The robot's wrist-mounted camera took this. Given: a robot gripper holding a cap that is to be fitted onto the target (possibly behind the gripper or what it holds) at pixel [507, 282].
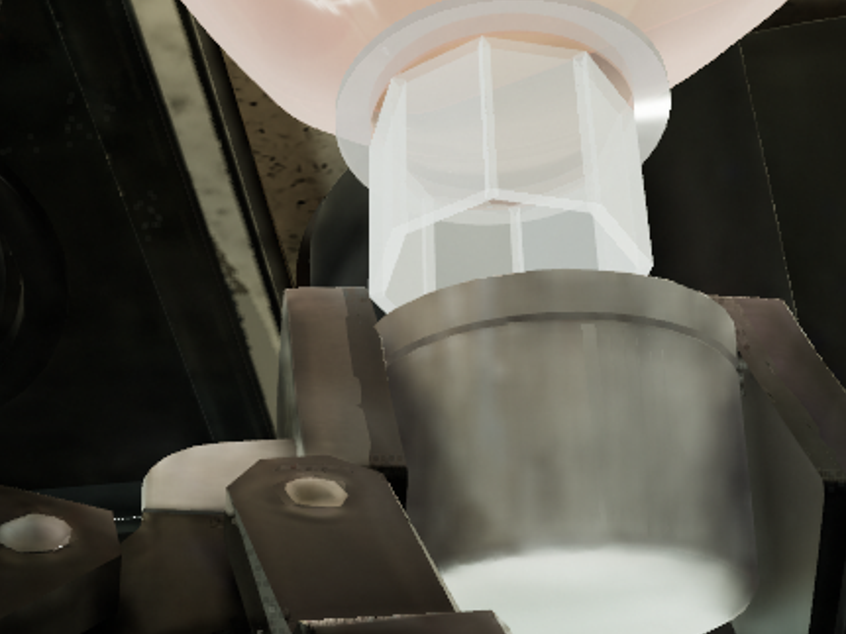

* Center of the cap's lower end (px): [543, 345]
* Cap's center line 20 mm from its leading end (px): [562, 569]
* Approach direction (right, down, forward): [0.04, -0.76, 0.65]
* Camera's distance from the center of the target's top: 17.9 cm
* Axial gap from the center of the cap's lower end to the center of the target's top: 14.1 mm
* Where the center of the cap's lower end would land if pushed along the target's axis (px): [533, 223]
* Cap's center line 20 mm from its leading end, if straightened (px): [560, 546]
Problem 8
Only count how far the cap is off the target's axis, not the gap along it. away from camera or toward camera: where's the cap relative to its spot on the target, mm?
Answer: toward camera, 8.3 mm
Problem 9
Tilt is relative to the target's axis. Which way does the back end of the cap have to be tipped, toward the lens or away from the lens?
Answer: Toward the lens
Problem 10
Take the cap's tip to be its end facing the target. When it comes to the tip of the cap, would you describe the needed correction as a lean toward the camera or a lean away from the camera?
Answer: Away
